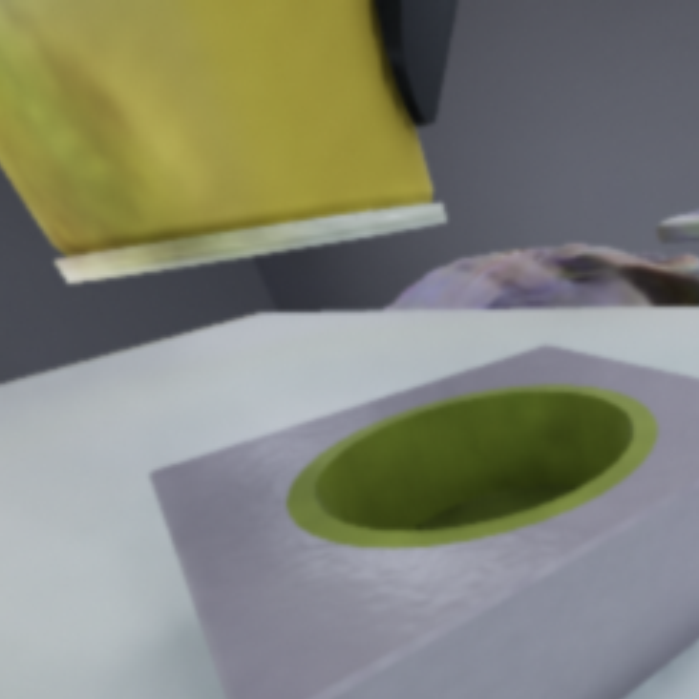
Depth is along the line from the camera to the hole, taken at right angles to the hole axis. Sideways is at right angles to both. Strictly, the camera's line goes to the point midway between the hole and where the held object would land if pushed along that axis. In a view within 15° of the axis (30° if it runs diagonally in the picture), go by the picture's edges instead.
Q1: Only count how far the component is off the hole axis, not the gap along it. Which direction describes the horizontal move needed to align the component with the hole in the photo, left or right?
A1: Right
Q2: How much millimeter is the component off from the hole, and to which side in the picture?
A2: 14.3 mm to the left
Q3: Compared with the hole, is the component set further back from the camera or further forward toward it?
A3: Further back
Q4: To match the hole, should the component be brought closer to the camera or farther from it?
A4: Closer
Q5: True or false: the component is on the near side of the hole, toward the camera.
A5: False
